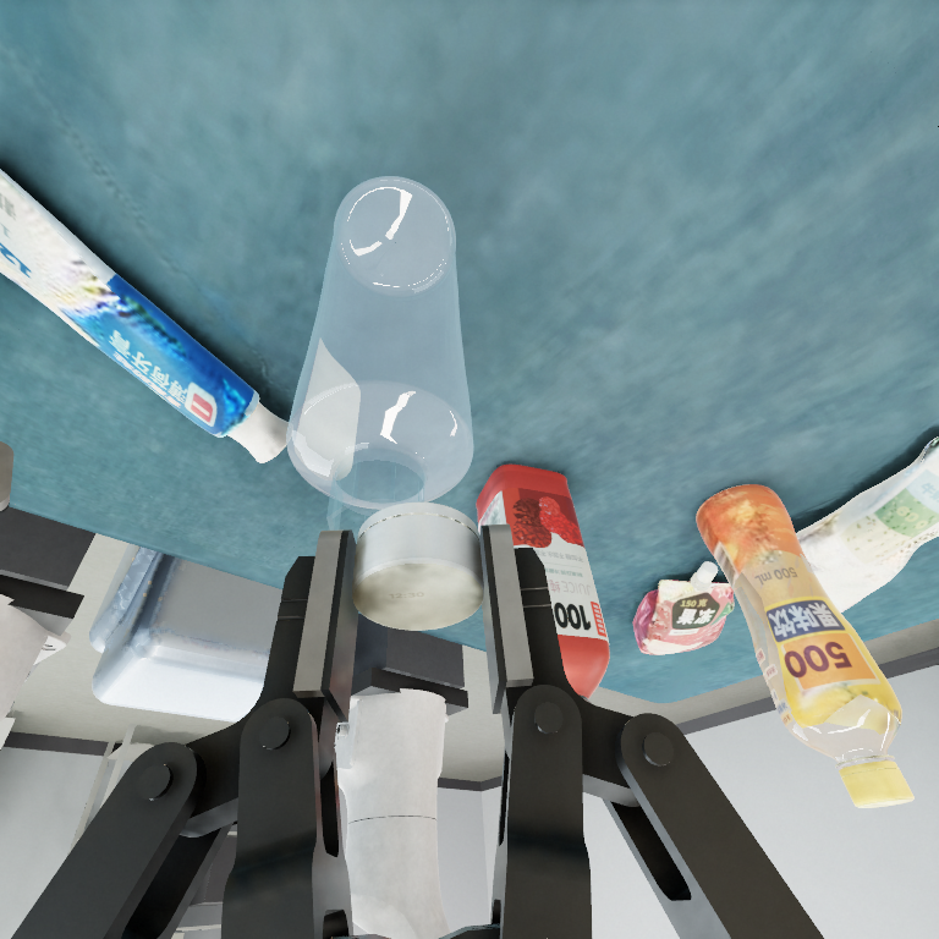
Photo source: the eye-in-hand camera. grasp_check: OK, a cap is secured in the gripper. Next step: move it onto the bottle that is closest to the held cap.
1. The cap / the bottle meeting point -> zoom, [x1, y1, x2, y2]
[280, 380, 610, 710]
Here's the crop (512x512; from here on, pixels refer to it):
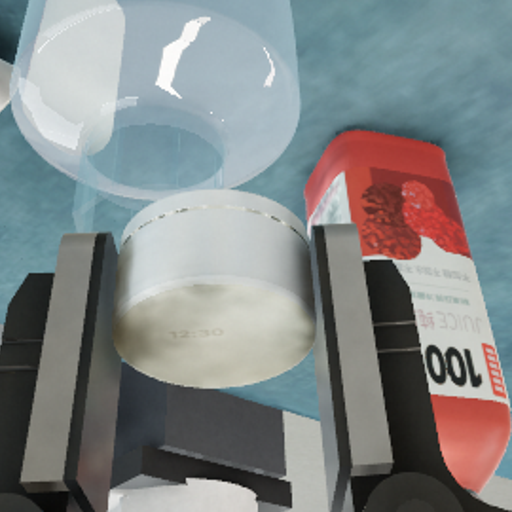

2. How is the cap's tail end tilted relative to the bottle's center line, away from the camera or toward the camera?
Toward

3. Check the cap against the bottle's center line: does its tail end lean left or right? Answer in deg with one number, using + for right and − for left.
0
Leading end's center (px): [216, 248]
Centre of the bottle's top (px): [150, 229]
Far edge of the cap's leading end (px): [211, 300]
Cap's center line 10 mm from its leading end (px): [215, 300]
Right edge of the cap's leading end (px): [309, 251]
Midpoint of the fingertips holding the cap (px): [214, 293]
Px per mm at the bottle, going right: 6.0
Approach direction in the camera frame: [-0.06, -0.75, 0.66]
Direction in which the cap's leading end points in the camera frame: [-0.06, -0.72, 0.69]
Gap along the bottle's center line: 4.2 mm
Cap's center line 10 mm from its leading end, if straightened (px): [215, 301]
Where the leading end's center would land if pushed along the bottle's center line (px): [216, 227]
